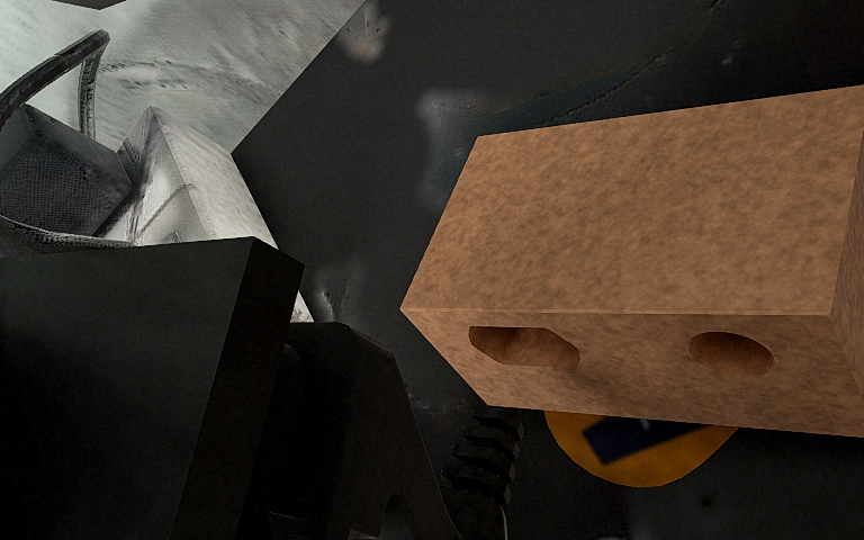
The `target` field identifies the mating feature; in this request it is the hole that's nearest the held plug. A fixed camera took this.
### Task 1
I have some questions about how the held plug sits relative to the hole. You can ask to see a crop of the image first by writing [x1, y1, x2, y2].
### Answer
[400, 230, 710, 540]
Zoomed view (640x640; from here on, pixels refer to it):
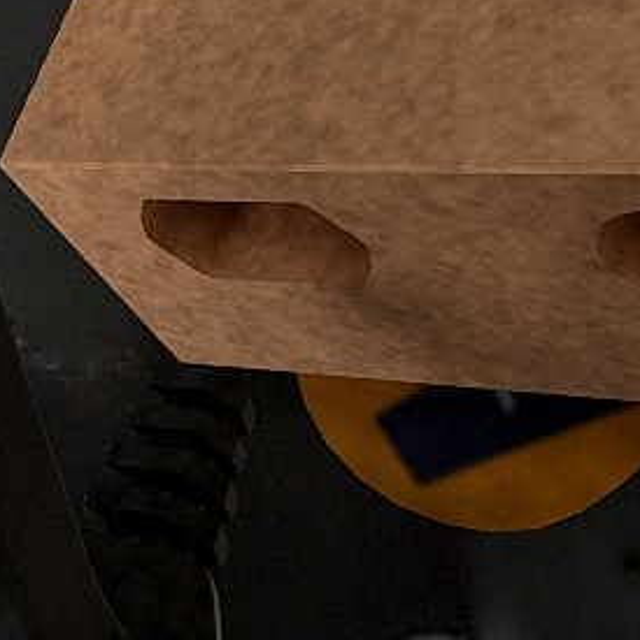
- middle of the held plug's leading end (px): (204, 390)
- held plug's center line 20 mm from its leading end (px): (136, 578)
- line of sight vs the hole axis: 63.6°
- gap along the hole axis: 15.8 mm
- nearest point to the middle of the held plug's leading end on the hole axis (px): (203, 379)
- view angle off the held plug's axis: 67.6°
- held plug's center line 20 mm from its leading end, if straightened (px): (135, 578)
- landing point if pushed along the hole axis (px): (254, 254)

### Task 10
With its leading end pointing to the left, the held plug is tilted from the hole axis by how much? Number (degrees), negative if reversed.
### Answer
0.2

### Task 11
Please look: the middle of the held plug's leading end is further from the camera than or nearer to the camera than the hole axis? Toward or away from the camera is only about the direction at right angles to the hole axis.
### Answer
further

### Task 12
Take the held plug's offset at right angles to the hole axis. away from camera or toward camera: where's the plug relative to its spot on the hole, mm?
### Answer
away from camera, 2.6 mm
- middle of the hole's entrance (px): (253, 242)

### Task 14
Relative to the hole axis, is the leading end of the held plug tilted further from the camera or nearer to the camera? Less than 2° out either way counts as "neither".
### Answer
neither
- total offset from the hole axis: 2.6 mm
